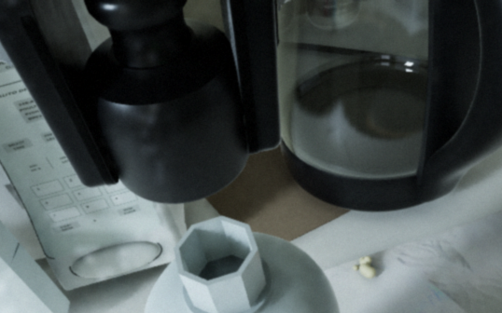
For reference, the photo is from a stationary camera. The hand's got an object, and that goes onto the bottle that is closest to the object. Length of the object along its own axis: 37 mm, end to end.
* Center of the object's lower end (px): x=183, y=154
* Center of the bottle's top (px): x=214, y=248
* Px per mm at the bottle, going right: 3.9
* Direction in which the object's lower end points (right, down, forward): [0.12, 0.60, 0.79]
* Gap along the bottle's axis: 33.4 mm
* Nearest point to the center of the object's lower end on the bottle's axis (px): x=180, y=150
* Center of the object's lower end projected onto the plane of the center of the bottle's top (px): x=217, y=252
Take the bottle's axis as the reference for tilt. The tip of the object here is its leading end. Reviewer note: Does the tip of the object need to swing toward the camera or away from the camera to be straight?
The tip needs to swing 5° toward the camera.
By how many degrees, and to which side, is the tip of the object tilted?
2° to the left
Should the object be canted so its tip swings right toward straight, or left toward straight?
Right
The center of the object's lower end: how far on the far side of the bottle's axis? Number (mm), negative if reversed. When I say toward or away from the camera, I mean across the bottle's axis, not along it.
-1.5
